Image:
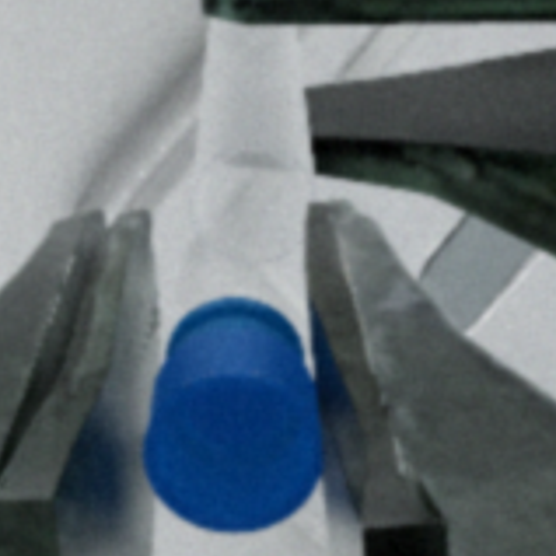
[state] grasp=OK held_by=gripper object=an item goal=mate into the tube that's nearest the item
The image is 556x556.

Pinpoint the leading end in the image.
[235, 352]
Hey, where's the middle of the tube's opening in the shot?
[254, 206]
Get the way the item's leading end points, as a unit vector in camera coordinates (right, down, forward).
[0.01, -0.39, 0.92]
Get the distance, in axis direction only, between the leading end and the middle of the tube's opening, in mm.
28.7 mm
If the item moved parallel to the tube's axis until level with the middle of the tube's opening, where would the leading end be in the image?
[236, 226]
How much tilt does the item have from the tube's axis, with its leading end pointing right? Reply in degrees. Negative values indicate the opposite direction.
0
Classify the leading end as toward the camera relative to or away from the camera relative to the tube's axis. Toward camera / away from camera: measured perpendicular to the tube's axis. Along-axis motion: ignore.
Away
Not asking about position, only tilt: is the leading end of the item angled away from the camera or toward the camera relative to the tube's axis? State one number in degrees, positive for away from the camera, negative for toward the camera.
-2
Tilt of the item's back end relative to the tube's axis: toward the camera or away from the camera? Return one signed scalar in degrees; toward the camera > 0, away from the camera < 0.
-2
